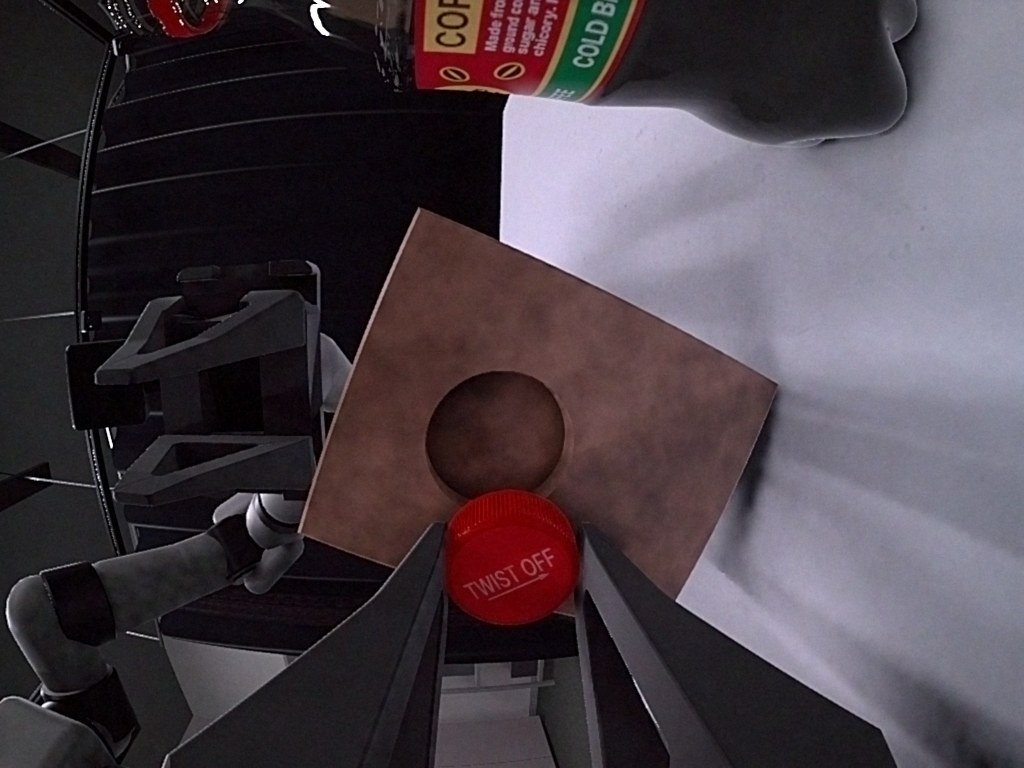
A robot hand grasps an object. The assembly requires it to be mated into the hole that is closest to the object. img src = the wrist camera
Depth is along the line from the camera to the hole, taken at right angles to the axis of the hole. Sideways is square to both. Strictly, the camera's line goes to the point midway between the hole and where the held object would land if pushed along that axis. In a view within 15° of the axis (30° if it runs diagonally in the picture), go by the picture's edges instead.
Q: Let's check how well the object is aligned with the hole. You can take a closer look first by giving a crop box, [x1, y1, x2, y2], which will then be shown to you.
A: [320, 330, 750, 760]
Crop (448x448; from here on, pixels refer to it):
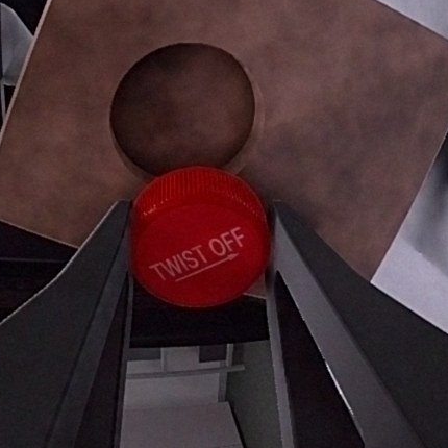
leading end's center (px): (197, 225)
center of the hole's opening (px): (188, 120)
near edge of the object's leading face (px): (172, 169)
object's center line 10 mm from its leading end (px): (198, 250)
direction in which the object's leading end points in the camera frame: [-0.04, -0.21, 0.98]
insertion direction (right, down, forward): [-0.17, -0.14, 0.98]
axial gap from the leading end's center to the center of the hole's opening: 0.0047 m
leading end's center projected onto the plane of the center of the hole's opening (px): (193, 216)
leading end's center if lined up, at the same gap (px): (191, 126)
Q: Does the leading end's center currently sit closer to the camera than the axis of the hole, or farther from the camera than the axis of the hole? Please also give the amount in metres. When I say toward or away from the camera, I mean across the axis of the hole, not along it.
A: farther, 0.0221 m
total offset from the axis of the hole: 0.0233 m
